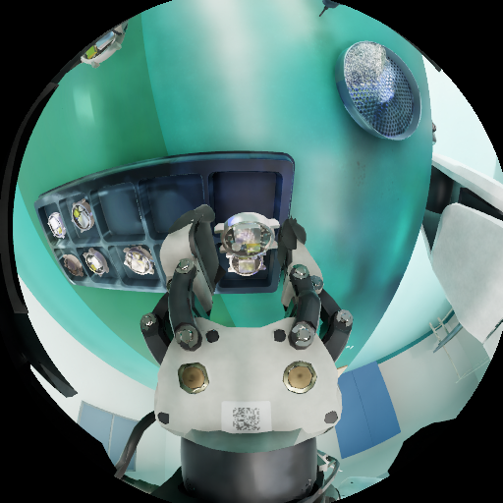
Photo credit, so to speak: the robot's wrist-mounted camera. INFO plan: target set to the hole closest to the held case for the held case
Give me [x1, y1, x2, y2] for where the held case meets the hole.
[180, 120, 330, 270]
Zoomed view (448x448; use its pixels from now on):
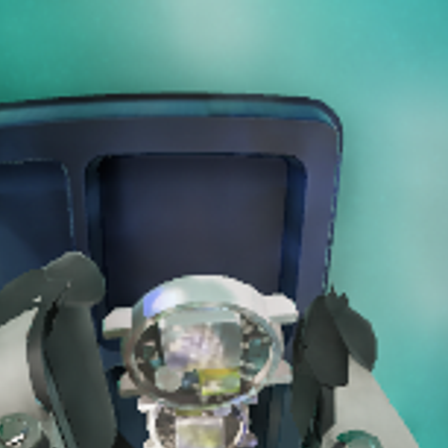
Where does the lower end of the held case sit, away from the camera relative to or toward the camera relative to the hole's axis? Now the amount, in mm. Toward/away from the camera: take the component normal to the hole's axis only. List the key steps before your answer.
Leading end at [200, 331], hole at [195, 258]
Gap along the axis ≈ 36.9 mm
Pushed straight in, it lands at [195, 274]
Its miss has a component of 15.2 px away from the camera
Scale that way ≈ 3.12 px/mm
Offset = 15.2 / 3.12 = 4.9 mm
Answer: 4.9 mm away
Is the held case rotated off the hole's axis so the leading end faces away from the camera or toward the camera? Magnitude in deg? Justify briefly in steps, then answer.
Leading end at [200, 331]
10 mm back along its center line: [203, 362]
If it were straight, that would be at [202, 353]
The difference has a component of 9.9 px away from the camera
At about 3.82 px/mm, that's 9.9 / 3.82 = 2.6 mm
Its rear end leans asin(2.6 / 10) = 15° that way, so its leading end points toward the camera
Answer: 15° toward
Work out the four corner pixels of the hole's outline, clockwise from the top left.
[84, 156], [307, 157], [288, 350], [99, 352]
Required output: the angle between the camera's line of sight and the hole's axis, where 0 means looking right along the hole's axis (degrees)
20
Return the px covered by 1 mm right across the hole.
3.4
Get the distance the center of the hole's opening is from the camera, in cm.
16.1 cm
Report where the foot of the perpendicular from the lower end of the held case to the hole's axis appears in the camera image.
[200, 313]
